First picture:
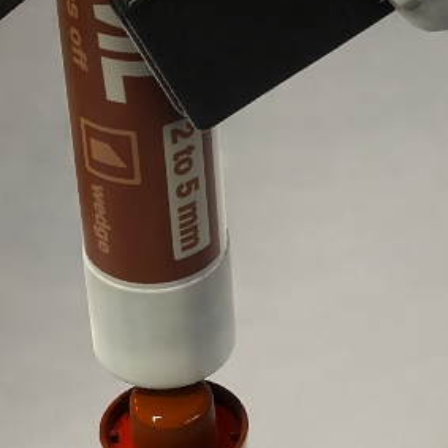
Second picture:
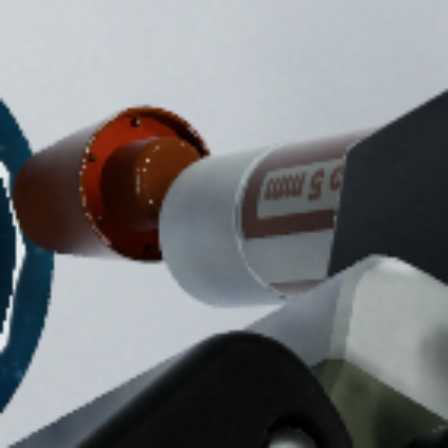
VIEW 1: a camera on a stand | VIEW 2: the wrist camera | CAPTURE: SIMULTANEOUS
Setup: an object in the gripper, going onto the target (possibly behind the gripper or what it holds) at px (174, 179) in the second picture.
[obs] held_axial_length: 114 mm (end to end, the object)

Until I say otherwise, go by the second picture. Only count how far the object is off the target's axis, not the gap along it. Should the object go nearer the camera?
Yes

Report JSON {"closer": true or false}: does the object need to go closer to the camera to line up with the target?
{"closer": true}

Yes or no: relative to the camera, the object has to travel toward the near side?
Yes

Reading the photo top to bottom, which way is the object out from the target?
Toward the bottom
